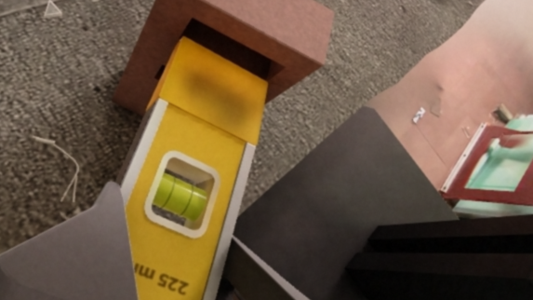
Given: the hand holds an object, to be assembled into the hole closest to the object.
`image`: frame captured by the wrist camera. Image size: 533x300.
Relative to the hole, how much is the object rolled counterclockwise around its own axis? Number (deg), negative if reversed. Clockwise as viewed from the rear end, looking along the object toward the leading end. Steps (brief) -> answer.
Across its leading end, its midline runs from (179, 39) to (263, 85)
Matched to the hole, that would run from (178, 41) to (264, 84)
So it's rolled about 2° clockwise
Final answer: -2
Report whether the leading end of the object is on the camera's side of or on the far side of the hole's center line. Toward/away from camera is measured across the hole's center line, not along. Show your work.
Leading end at (222, 63), hole at (231, 52)
Gap along the axis ≈ 5.0 mm
Pushed straight in, it lands at (225, 53)
Its miss has a component of 3.0 px away from the camera
Scale that way ≈ 1.47 px/mm
Offset = 3.0 / 1.47 = 2.0 mm
Final answer: Far side
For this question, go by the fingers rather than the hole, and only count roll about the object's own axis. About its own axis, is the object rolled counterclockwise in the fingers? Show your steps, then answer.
Across its leading end, its midline runs from (179, 39) to (263, 85)
Square in the fingers, that would run from (180, 39) to (262, 86)
So it's rolled about 2° counterclockwise
Final answer: Yes
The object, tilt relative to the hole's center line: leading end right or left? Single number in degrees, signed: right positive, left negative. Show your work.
Leading end at (222, 63)
50 mm back along its center line: (181, 180)
If it were straight, that would be at (181, 180)
The difference has a component of 0.1 px right
At about 2.97 px/mm, that's 0.1 / 2.97 = 0.0 mm
Its rear end leans asin(0.0 / 50) = 0° that way
Final answer: 0
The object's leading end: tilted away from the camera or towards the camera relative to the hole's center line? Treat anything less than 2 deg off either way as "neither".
neither
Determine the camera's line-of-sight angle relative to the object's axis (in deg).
56 deg
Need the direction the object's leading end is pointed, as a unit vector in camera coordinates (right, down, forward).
[0.31, -0.83, 0.46]
